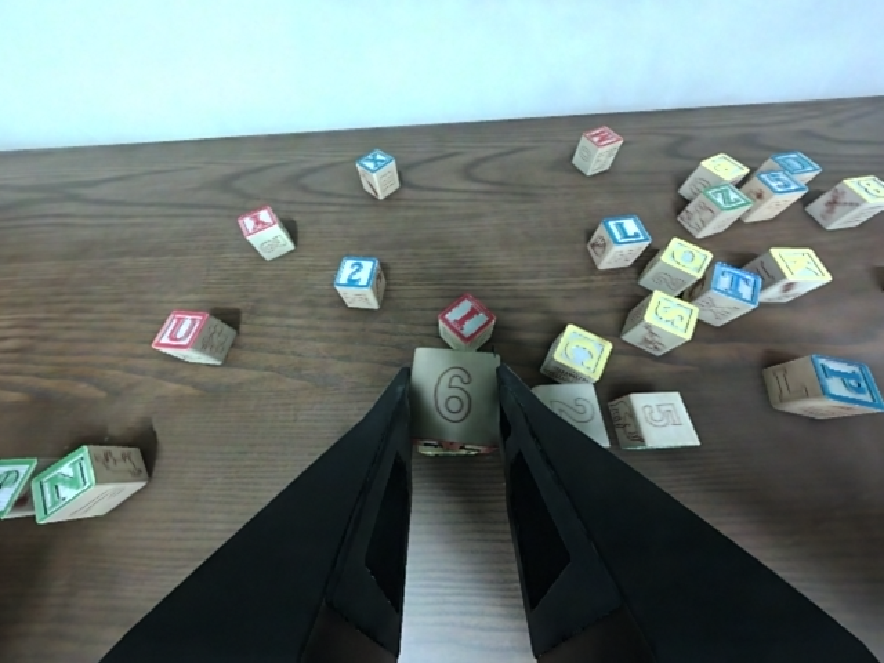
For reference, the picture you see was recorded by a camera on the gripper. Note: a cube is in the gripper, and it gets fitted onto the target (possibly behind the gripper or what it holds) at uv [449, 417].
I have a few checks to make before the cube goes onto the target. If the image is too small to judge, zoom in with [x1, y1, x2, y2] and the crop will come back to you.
[390, 330, 540, 480]
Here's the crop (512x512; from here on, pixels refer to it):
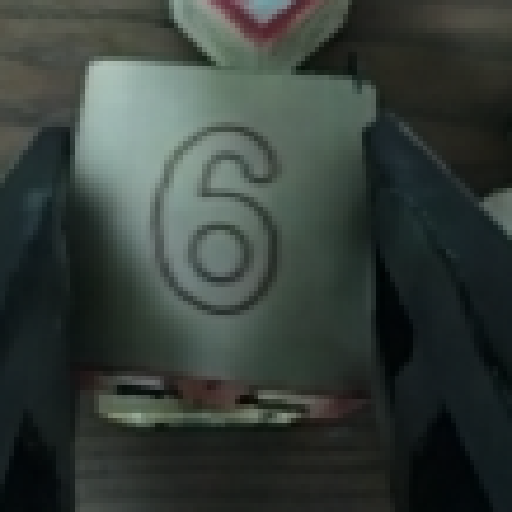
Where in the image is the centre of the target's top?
[202, 297]
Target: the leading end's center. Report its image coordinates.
[218, 273]
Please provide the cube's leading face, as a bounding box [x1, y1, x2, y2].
[83, 147, 340, 419]
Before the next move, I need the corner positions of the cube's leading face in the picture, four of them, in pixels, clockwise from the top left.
[117, 147], [340, 166], [334, 419], [83, 391]
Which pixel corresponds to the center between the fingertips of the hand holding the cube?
[213, 161]
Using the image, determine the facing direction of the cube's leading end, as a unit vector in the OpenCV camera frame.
[0.04, 0.46, 0.89]
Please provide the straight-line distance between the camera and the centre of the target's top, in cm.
13.8 cm
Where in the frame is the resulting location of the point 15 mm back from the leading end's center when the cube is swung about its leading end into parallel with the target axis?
[218, 249]
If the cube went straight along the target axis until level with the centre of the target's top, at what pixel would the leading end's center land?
[217, 299]
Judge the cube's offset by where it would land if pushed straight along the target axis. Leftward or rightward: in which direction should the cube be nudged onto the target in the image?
Leftward
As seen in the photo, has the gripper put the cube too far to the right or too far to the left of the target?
It has put it too far to the right.
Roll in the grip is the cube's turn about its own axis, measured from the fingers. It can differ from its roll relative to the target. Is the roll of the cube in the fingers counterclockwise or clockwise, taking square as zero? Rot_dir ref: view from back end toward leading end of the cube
clockwise
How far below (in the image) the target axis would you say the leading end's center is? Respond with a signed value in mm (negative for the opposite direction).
0
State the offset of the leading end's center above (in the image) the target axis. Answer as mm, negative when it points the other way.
0
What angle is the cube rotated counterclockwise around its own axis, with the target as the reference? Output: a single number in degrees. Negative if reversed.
-6
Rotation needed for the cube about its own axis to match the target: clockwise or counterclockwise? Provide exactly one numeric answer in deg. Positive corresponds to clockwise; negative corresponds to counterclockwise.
-6
